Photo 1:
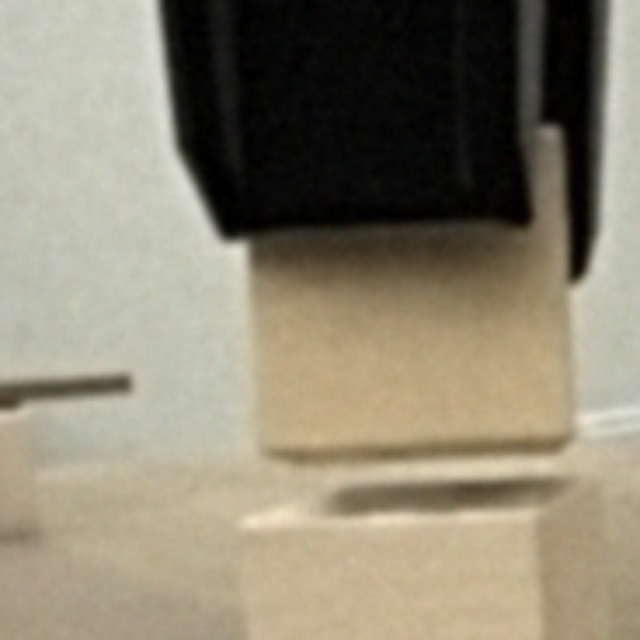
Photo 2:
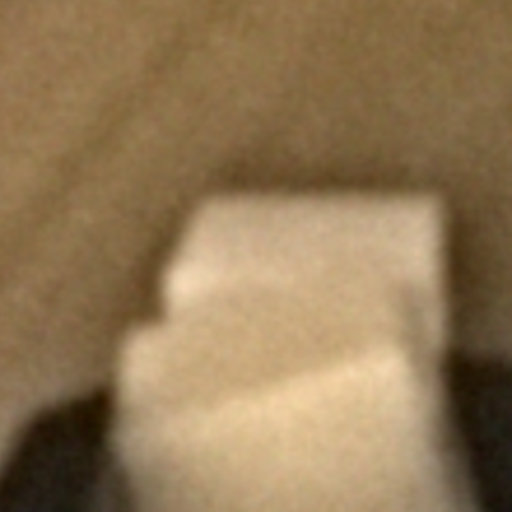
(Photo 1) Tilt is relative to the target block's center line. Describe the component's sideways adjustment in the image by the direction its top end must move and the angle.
Left, 2°

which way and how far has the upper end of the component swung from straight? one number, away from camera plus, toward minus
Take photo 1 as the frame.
+7°

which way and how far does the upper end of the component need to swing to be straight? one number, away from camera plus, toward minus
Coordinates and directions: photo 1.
-7°

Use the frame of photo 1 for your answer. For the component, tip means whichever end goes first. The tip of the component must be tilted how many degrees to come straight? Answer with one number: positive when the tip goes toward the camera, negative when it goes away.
-7°
